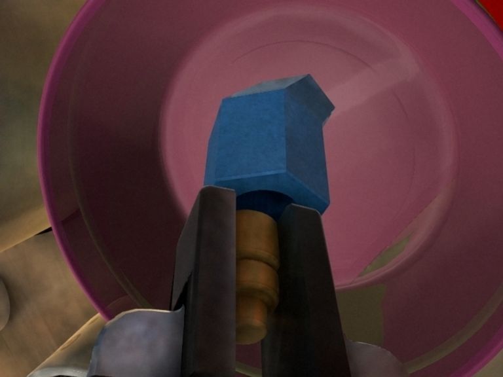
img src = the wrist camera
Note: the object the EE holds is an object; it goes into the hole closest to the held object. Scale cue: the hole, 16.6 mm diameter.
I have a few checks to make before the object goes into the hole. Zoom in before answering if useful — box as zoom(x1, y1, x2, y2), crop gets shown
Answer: zoom(100, 97, 380, 377)
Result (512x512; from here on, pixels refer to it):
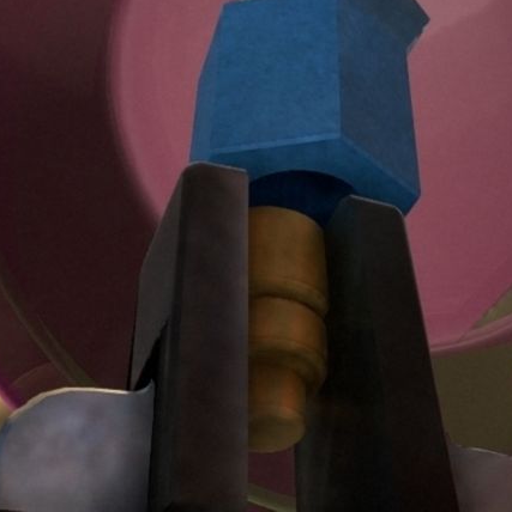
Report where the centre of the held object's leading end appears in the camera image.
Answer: (265, 249)
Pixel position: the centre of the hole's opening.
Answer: (298, 212)
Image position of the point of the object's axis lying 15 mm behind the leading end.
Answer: (264, 355)
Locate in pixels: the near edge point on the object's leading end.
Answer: (265, 203)
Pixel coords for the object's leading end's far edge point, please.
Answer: (265, 290)
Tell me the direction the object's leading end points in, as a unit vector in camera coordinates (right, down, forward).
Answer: [-0.01, -0.68, 0.73]
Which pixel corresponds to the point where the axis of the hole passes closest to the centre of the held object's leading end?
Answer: (297, 249)
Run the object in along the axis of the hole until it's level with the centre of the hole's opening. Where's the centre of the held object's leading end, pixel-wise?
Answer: (266, 211)
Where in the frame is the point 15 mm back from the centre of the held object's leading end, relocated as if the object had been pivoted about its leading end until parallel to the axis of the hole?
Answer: (260, 365)
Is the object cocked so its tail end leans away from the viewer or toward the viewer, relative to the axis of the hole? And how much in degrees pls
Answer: 8° toward
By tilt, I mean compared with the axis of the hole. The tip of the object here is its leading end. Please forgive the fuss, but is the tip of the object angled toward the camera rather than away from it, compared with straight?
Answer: No
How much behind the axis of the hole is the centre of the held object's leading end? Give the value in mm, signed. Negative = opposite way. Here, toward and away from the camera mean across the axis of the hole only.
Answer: 0
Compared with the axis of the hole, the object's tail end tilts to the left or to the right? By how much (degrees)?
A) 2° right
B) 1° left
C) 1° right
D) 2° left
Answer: A
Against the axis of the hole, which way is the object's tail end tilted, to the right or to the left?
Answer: right
